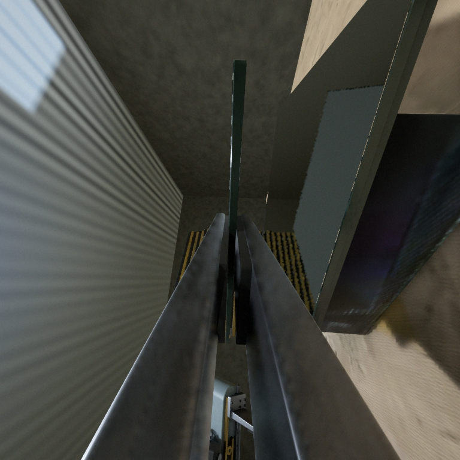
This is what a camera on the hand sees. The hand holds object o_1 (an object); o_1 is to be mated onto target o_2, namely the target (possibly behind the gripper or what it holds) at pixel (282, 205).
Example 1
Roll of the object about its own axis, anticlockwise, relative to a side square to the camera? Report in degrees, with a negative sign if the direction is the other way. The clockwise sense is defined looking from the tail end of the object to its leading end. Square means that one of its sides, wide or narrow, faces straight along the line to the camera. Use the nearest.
-29
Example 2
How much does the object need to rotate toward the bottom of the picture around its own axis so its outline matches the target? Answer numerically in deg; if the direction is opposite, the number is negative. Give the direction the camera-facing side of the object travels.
-13
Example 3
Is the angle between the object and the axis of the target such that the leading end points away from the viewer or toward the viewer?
Away
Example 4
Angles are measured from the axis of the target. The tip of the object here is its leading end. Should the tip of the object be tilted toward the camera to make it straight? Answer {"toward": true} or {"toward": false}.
{"toward": true}
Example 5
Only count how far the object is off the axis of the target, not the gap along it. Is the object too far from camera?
Yes
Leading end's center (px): (232, 204)
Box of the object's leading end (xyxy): [229, 59, 246, 343]
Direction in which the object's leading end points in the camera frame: [1.00, 0.03, 0.01]
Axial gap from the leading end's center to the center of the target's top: 40.8 mm
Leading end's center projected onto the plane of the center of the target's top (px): (279, 206)
